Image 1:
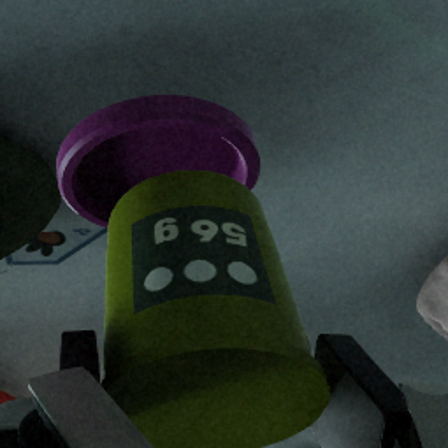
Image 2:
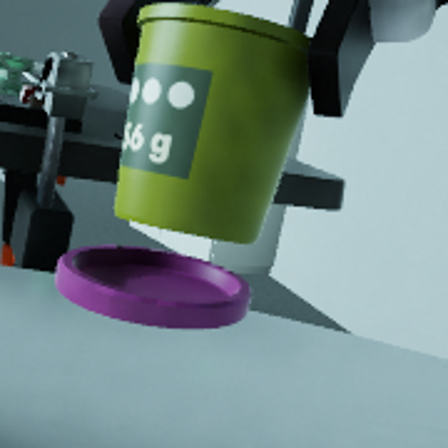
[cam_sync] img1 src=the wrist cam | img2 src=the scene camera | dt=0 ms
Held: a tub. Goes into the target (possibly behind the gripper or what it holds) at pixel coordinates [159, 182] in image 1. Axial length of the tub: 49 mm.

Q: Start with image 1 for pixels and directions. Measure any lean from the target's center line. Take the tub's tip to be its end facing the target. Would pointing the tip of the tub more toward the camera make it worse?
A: No

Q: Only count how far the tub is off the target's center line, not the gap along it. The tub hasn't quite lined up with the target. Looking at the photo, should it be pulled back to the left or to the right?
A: It should be pulled back to the left.
